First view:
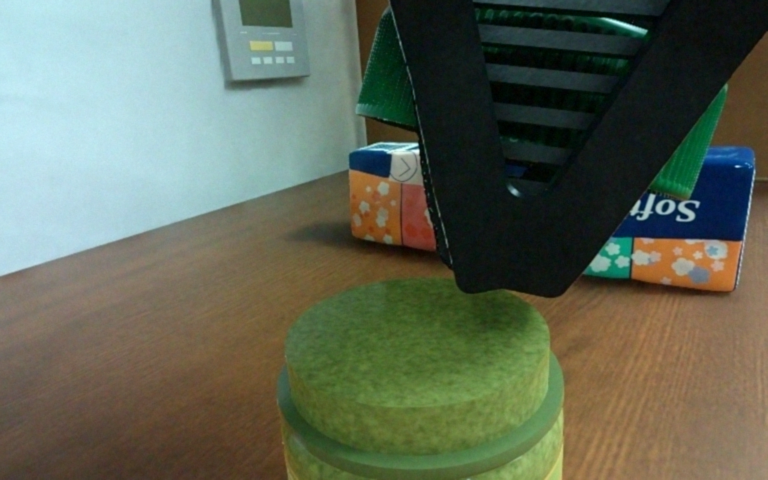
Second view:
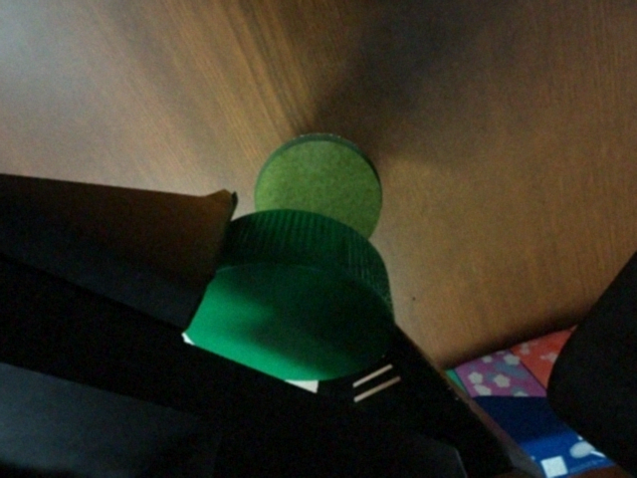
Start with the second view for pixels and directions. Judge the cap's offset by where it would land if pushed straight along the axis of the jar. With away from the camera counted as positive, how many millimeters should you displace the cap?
-20 mm

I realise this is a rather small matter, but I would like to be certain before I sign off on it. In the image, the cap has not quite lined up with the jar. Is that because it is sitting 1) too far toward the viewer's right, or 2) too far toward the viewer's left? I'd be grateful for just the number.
2

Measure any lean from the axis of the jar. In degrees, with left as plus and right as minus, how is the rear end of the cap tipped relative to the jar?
+2°

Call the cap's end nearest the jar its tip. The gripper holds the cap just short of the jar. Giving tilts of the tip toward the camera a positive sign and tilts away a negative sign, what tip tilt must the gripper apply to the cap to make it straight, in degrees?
-20°

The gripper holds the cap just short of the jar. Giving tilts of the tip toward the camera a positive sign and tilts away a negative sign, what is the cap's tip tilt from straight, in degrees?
+20°
